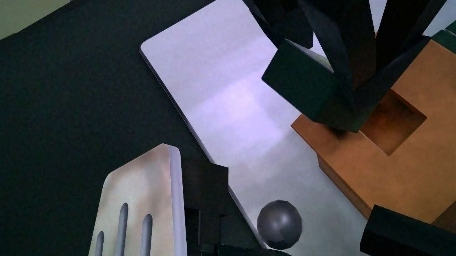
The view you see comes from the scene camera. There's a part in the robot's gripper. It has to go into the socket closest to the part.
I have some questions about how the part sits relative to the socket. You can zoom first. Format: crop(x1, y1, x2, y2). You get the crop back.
crop(246, 30, 456, 240)
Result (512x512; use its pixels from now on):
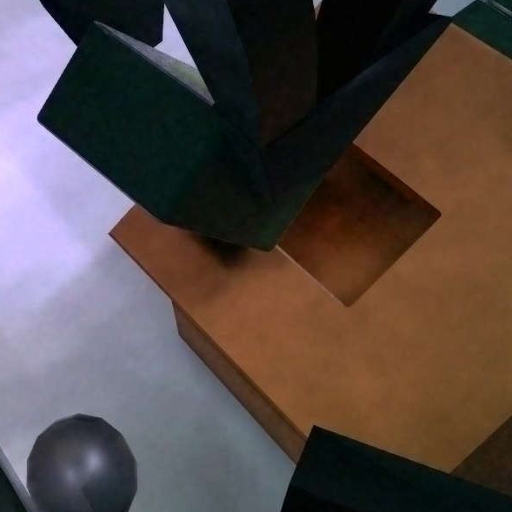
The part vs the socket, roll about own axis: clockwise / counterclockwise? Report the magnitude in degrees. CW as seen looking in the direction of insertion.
counterclockwise, 4 degrees
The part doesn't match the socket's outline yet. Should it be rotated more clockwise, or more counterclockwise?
It should be rotated more clockwise.
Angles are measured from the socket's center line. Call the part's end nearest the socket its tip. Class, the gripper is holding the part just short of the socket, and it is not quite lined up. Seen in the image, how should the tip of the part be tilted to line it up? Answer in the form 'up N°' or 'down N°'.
down 5°
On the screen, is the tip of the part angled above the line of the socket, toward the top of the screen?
Yes
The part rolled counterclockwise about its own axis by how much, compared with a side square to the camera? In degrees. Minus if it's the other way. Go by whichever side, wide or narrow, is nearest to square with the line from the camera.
-12
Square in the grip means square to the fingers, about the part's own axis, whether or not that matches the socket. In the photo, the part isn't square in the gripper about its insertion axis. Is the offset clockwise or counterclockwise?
Counterclockwise
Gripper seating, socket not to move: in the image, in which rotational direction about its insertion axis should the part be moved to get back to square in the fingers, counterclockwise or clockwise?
Clockwise
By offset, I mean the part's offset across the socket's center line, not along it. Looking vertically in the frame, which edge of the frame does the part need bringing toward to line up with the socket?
The bottom edge
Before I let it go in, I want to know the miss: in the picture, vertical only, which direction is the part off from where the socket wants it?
Up
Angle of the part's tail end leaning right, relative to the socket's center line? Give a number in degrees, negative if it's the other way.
-11
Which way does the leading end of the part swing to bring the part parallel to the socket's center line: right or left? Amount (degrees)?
left, 11 degrees
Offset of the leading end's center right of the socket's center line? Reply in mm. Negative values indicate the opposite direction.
-10
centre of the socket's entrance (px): (317, 197)
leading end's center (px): (238, 160)
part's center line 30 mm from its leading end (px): (142, 123)
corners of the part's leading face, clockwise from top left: (206, 72), (338, 162), (273, 256), (151, 159)
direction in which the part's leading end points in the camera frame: [0.73, 0.17, 0.67]
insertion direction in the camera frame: [0.59, 0.30, 0.75]
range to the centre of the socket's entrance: 22.3 cm
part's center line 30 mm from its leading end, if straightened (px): (169, 98)
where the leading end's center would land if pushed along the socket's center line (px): (263, 183)
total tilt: 12 degrees
